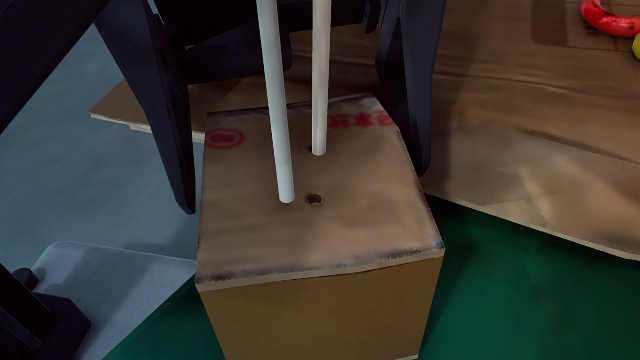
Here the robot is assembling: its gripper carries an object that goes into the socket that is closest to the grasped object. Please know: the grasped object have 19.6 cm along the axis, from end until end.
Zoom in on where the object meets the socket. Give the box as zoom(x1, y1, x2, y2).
zoom(240, 110, 360, 230)
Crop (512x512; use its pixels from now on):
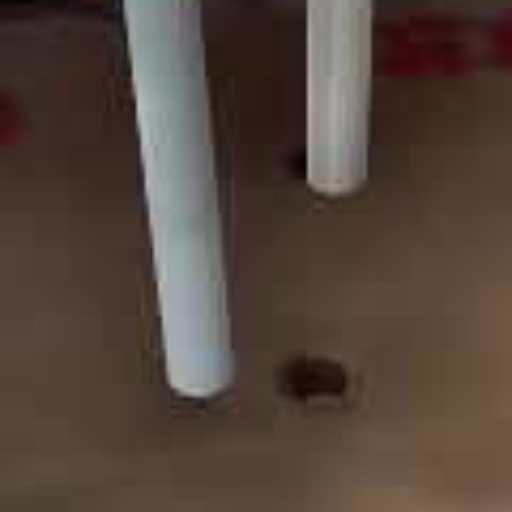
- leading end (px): [201, 381]
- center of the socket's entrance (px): [318, 381]
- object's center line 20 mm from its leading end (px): [177, 152]
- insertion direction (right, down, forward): [0.06, 0.68, 0.73]
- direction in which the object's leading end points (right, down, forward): [0.04, 0.79, 0.62]
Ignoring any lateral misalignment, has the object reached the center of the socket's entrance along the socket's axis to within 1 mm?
no
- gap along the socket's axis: 3 mm
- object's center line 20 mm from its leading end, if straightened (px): [168, 181]
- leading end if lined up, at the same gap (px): [315, 354]
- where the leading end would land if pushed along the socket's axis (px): [206, 409]
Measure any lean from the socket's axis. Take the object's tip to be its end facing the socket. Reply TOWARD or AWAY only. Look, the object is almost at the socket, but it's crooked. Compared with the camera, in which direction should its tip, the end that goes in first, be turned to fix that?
AWAY
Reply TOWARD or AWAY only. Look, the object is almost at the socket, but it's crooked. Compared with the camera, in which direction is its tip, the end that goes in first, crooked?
TOWARD
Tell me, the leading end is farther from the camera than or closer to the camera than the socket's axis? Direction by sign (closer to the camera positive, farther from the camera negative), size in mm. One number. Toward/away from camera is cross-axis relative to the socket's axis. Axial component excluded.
1
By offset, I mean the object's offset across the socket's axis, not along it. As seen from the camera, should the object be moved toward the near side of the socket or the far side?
far
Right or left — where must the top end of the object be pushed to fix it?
It must be pushed to the left.
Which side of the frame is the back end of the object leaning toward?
Right
